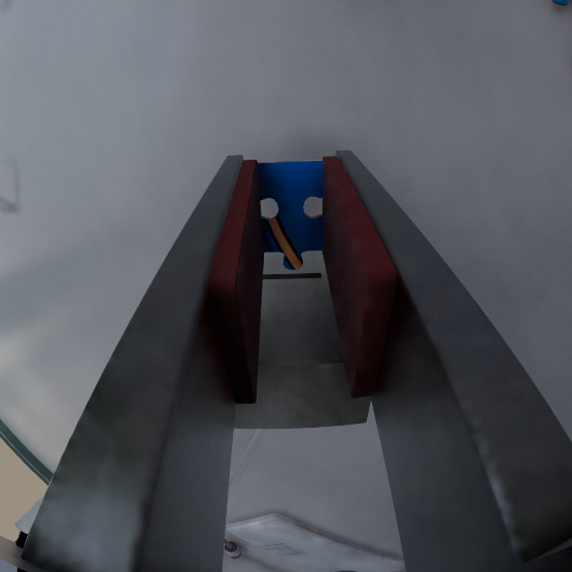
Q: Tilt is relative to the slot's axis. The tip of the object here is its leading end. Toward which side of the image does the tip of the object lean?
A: Right
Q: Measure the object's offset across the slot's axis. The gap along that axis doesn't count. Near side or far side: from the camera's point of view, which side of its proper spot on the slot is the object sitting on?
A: Near side
